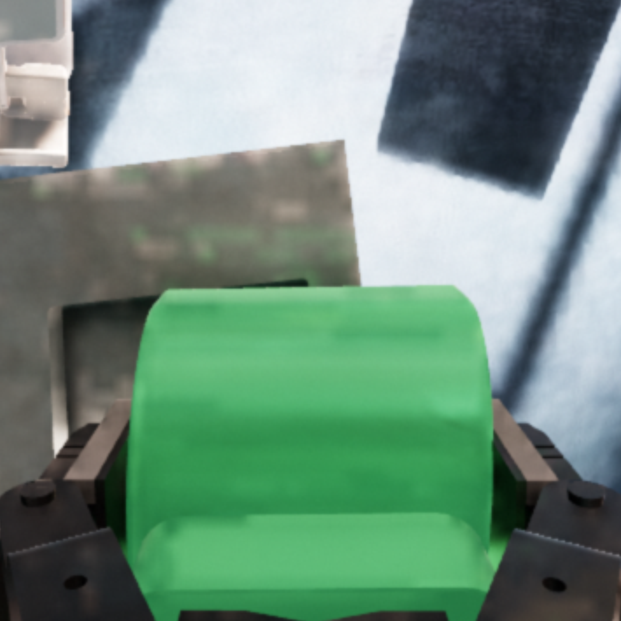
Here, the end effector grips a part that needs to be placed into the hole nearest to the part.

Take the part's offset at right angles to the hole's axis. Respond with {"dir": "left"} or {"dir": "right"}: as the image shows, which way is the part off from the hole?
{"dir": "right"}
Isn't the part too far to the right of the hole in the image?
Yes
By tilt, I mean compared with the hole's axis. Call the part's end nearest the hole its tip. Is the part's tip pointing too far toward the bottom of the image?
No
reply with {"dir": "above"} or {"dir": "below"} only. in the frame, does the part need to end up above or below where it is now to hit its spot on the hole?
{"dir": "below"}
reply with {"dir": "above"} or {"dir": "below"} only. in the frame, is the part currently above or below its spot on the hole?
{"dir": "above"}
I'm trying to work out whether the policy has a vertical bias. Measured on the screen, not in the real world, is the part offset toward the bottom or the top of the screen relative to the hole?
Top
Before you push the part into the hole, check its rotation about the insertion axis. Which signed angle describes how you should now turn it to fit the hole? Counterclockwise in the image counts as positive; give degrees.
+5°
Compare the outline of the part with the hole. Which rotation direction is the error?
Clockwise
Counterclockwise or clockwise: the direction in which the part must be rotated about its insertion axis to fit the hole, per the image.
counterclockwise
